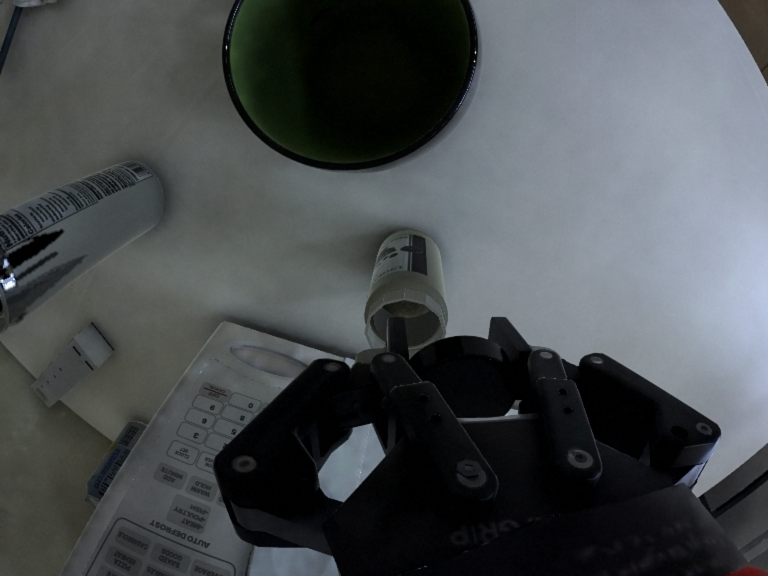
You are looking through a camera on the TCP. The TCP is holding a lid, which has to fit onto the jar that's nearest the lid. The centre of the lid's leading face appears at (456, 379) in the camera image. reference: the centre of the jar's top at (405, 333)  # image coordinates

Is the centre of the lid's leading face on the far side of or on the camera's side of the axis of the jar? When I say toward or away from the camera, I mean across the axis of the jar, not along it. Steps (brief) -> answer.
Leading end at (456, 379), jar at (405, 333)
Gap along the axis ≈ 35.5 mm
Pushed straight on, it lands at (450, 329)
Its miss has a component of 2.1 px towards the camera
Scale that way ≈ 1.75 px/mm
Offset = 2.1 / 1.75 = 1.2 mm
Answer: Camera's side

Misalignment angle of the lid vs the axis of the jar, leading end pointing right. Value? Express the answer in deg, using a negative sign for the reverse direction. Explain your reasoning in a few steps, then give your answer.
Leading end at (456, 379)
10 mm back along its center line: (460, 398)
If it were straight, that would be at (458, 397)
The difference has a component of 2.2 px right
At about 2.65 px/mm, that's 2.2 / 2.65 = 0.8 mm
Its rear end leans asin(0.8 / 10) = 5° that way, so its leading end points left
Answer: -5

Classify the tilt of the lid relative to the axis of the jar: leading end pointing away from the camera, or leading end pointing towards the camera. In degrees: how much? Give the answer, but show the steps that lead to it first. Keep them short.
If it were straight, the lid would be seen about 42° from end-on
It's seen about 45° from end-on
Its rear end leans 45 - 42 = 3° away from the camera, so its leading end points towards the camera
Answer: Towards, 3°

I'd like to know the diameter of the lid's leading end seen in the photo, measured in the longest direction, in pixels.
112 px

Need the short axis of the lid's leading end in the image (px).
79 px

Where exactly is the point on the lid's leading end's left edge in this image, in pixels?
(400, 384)

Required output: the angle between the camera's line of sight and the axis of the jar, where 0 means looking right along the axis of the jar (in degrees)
35°

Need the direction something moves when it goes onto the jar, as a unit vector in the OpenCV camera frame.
[0.08, -0.47, 0.88]

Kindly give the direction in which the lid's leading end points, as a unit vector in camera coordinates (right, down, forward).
[-0.01, -0.50, 0.87]

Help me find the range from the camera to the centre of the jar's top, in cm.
18.2 cm
